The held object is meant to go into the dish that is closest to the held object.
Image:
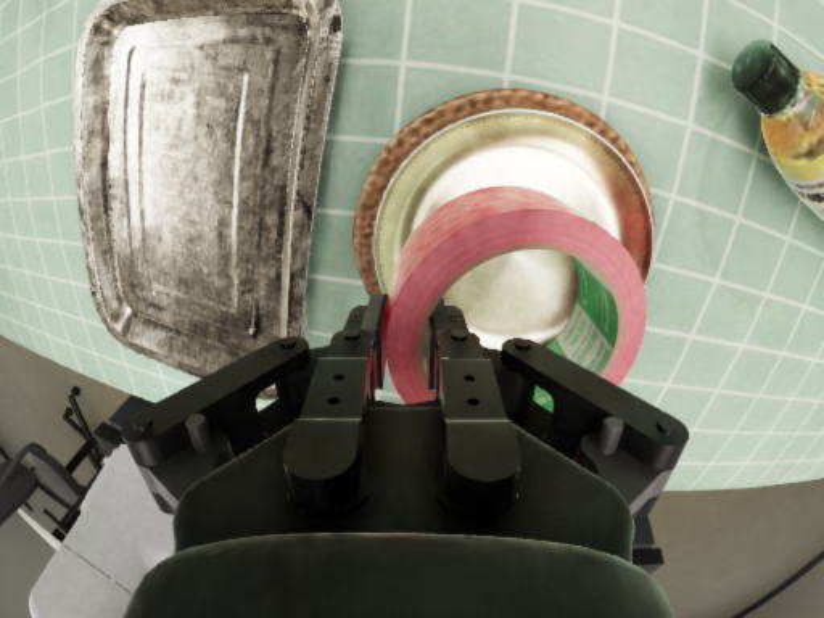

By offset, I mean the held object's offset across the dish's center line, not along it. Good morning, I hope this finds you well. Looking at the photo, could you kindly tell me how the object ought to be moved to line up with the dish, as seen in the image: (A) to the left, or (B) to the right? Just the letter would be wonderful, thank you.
B
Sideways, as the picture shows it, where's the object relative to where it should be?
Too far left
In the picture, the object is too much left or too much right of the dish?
Too much left
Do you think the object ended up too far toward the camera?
No
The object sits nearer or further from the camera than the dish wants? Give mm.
Further, 11.5 mm.
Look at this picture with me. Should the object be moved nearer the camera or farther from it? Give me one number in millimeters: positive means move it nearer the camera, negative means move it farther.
+11.5 mm
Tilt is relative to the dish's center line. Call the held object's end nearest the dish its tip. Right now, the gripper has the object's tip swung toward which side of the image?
Left
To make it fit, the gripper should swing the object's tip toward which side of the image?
Right
